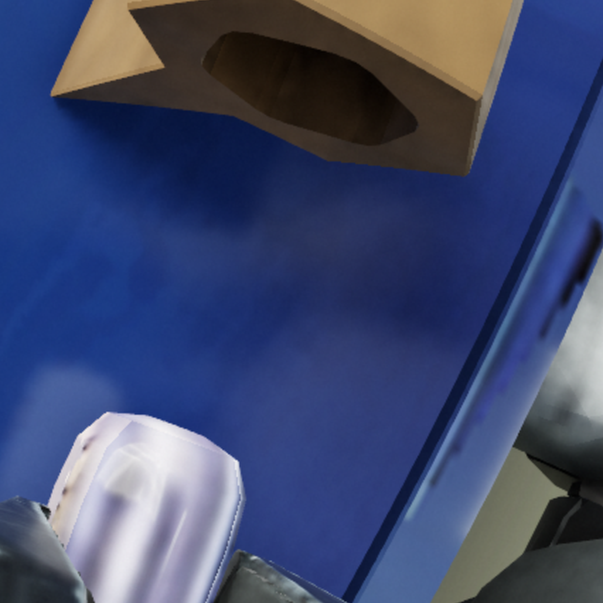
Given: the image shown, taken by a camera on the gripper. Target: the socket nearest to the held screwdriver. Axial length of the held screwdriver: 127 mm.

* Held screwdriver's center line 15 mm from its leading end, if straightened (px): (119, 574)
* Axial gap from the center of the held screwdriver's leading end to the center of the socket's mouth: 34 mm
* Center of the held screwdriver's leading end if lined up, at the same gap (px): (176, 428)
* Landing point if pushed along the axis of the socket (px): (302, 101)
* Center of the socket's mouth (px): (307, 92)
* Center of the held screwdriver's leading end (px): (176, 426)
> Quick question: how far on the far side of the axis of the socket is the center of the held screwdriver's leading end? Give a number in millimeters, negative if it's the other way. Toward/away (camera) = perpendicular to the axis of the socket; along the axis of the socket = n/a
3
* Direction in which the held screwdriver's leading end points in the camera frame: [0.35, -0.94, 0.03]
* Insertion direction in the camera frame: [0.36, -0.93, -0.04]
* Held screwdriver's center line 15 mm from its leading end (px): (120, 577)
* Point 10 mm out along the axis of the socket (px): (270, 186)
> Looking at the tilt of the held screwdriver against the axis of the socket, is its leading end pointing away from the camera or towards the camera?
Away
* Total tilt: 4°
